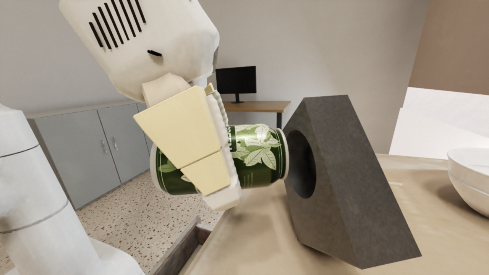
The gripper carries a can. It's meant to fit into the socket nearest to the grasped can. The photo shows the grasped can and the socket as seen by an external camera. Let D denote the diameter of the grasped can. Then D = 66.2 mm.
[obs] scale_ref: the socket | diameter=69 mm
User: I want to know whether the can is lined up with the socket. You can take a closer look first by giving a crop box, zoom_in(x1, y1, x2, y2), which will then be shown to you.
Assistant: zoom_in(110, 25, 360, 275)
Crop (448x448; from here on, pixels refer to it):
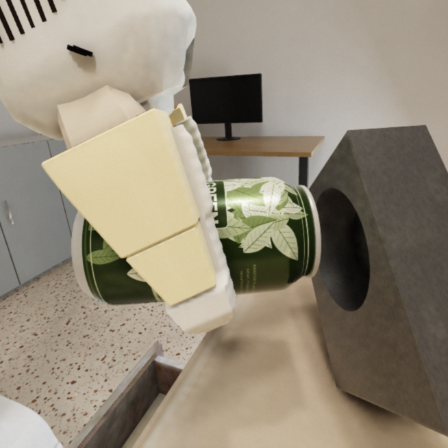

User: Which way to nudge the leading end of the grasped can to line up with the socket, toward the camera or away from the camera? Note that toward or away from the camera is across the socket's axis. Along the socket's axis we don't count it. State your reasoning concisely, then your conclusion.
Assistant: Leading end at [305, 230], socket at [335, 248]
Gap along the axis ≈ 13.8 mm
Pushed straight in, it lands at [327, 228]
Its miss has a component of 5.0 px away from the camera
Scale that way ≈ 0.7 px/mm
Offset = 5.0 / 0.7 = 7.1 mm
Final answer: toward

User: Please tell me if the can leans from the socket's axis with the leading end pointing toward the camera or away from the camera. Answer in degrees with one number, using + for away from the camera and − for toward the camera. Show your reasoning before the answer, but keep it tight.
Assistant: If it were straight, the can would be seen about 71° from end-on
It's seen about 74° from end-on
Its rear end leans 74 - 71 = 3° away from the camera, so its leading end points toward the camera
Final answer: -3

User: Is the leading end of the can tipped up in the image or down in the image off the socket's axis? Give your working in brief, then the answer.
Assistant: Leading end at [305, 230]
50 mm back along its center line: [221, 236]
If it were straight, that would be at [222, 239]
The difference has a component of 3.3 px up in the image
At about 1.74 px/mm, that's 3.3 / 1.74 = 1.9 mm
Its rear end leans asin(1.9 / 50) = 2° that way, so its leading end points down in the image
Final answer: down

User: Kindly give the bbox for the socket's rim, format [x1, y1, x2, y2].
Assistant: [313, 188, 369, 311]

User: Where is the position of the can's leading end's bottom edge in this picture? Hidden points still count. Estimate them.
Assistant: [310, 277]

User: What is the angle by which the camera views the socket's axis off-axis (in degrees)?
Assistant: 66°

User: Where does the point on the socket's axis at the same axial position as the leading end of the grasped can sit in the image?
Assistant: [312, 250]
